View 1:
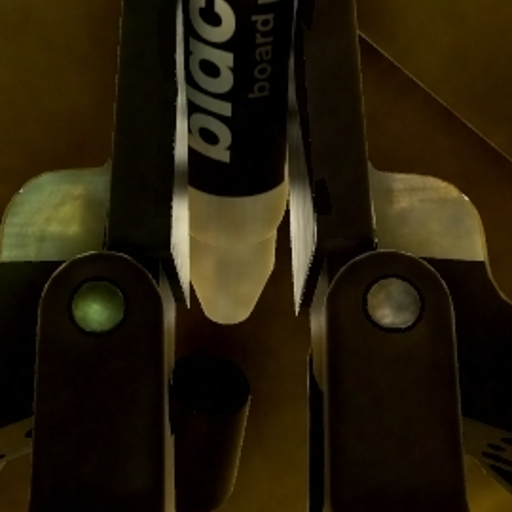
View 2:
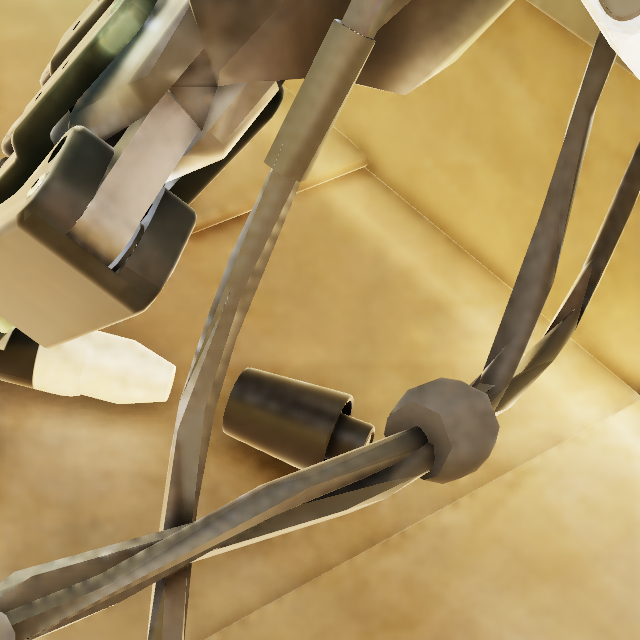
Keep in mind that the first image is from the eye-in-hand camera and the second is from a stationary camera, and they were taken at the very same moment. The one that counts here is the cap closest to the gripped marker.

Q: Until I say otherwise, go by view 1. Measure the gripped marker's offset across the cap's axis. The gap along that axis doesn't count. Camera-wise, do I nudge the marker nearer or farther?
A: nearer

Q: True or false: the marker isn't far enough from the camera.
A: False

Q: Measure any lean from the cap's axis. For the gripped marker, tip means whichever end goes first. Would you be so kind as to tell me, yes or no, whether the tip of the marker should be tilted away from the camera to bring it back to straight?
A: No

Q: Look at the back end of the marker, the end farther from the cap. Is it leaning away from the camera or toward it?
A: Toward it

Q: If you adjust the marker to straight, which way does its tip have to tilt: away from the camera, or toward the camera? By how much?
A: Toward the camera, 4 degrees

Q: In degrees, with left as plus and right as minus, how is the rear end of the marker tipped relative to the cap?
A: +10°

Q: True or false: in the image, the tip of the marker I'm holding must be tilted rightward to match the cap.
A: False
